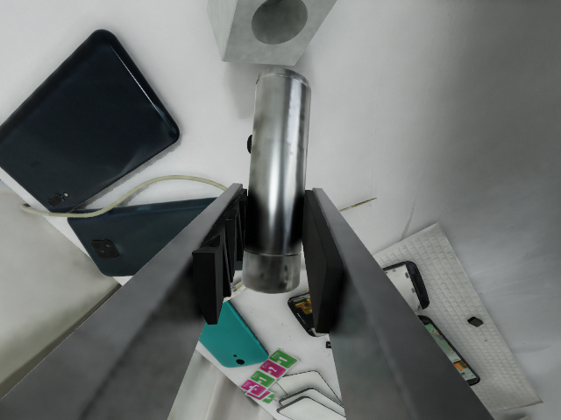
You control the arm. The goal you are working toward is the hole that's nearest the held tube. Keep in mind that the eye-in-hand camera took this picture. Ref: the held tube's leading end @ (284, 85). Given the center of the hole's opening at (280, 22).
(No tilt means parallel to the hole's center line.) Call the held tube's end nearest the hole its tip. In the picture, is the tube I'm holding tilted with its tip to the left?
No
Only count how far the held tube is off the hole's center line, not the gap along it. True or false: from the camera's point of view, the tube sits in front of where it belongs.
True
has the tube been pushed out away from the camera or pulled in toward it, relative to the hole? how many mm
pulled in toward the camera, 2.1 mm
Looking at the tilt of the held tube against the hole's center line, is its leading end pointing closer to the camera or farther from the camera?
Farther
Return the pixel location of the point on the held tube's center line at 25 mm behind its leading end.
(279, 145)
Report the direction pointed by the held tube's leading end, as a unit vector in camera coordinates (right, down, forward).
[0.09, -1.00, 0.01]
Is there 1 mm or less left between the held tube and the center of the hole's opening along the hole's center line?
No
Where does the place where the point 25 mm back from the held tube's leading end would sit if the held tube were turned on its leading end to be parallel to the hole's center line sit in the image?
(302, 143)
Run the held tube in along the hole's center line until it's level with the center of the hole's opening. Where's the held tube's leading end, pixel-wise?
(266, 24)
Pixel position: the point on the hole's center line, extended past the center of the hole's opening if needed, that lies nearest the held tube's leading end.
(297, 82)
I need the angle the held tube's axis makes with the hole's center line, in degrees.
21.7
